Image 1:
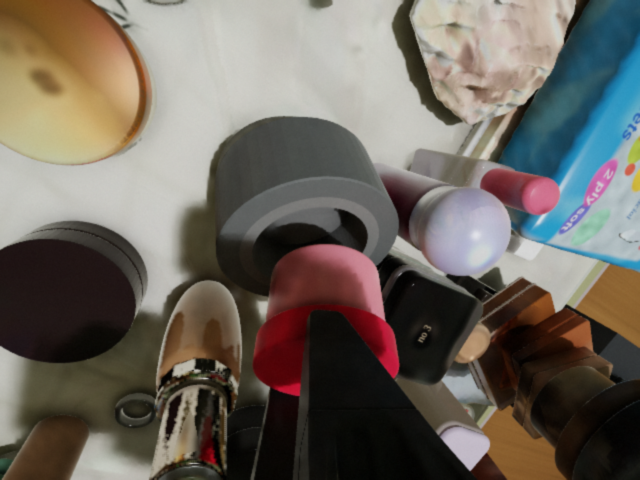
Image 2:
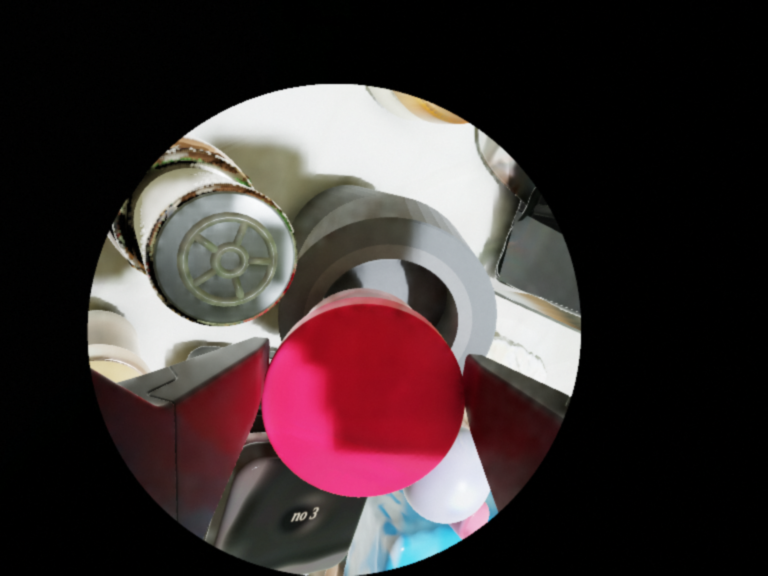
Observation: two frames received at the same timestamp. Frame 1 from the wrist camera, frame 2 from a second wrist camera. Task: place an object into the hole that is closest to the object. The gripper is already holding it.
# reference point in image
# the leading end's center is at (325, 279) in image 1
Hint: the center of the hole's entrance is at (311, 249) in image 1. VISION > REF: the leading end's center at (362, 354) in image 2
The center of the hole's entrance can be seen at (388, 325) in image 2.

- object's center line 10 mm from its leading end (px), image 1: (325, 297)
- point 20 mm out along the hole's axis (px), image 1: (320, 286)
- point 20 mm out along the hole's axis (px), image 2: (390, 352)
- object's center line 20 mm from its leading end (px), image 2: (363, 373)
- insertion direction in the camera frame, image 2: [-0.03, -0.38, 0.92]
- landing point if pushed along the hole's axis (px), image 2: (362, 340)
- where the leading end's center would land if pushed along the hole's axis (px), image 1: (320, 262)

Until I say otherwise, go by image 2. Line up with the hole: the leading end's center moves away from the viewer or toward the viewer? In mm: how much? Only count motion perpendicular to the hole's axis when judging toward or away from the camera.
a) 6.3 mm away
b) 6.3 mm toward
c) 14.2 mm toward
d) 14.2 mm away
b

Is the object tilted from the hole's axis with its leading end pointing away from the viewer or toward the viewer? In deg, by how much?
13° away

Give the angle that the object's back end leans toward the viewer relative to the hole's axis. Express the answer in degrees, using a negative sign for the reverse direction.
13

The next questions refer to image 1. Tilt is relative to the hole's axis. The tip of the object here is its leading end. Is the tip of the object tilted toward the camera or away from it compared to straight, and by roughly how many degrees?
Away from the camera, 6°

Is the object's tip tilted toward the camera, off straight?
No.
